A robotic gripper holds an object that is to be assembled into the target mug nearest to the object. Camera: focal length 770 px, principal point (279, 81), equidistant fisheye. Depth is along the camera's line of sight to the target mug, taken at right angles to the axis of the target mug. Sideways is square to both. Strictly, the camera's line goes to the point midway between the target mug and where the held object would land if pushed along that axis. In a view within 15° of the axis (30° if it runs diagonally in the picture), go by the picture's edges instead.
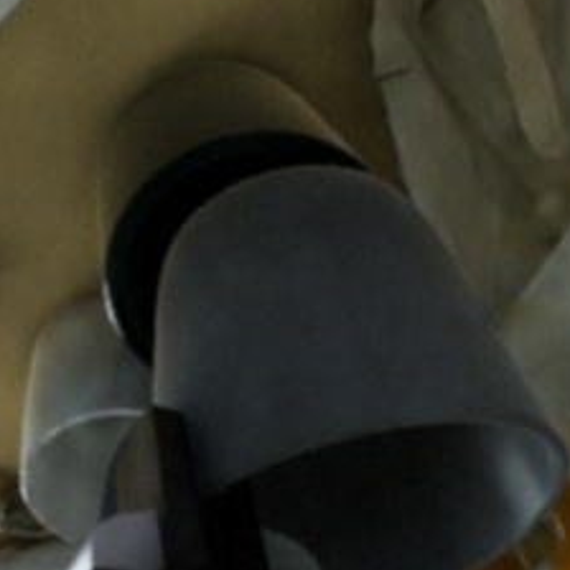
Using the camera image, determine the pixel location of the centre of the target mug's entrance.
(259, 279)

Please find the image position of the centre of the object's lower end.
(297, 273)

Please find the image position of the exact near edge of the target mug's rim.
(201, 163)

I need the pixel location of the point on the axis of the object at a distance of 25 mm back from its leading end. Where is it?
(315, 338)

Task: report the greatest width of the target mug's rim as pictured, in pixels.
276

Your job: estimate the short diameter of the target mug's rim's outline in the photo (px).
232

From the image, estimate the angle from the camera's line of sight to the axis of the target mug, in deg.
32

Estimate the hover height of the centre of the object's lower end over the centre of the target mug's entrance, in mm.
20.3

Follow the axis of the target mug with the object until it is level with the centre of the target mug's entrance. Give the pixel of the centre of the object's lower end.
(280, 241)

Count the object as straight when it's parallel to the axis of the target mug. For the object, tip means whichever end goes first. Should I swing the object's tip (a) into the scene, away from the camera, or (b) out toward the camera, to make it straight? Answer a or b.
a

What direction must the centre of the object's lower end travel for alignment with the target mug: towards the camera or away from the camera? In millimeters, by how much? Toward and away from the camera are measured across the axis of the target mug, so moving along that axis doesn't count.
9.0 mm away

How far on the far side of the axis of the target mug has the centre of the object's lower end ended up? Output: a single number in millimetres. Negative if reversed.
-9.0

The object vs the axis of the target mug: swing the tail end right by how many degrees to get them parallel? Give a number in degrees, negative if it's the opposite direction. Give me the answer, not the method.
9

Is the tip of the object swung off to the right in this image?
Yes.
